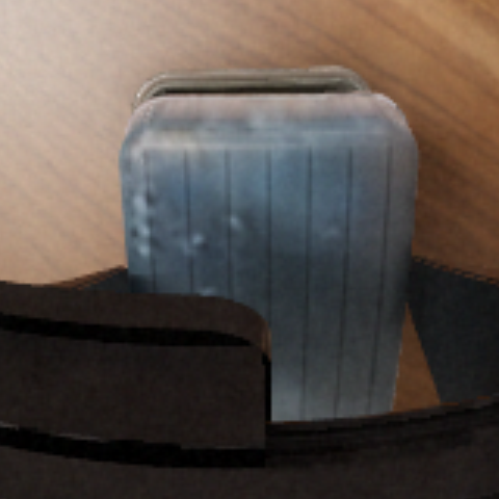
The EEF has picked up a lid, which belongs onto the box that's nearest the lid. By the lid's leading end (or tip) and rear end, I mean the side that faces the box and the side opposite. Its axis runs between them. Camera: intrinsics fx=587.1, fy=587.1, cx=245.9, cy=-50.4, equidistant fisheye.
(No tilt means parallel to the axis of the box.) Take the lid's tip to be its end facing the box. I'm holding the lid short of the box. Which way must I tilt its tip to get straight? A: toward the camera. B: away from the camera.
B
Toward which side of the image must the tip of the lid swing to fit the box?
Left
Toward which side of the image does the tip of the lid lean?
Right
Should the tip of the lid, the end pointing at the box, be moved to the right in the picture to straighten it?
No
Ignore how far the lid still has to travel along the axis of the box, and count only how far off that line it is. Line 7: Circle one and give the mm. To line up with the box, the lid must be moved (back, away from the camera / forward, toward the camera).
Forward, toward the camera, 4.3 mm
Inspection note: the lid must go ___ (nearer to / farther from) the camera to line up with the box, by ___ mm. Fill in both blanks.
Nearer to, 4.3 mm
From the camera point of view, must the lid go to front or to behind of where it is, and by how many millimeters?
To front, 4.3 mm
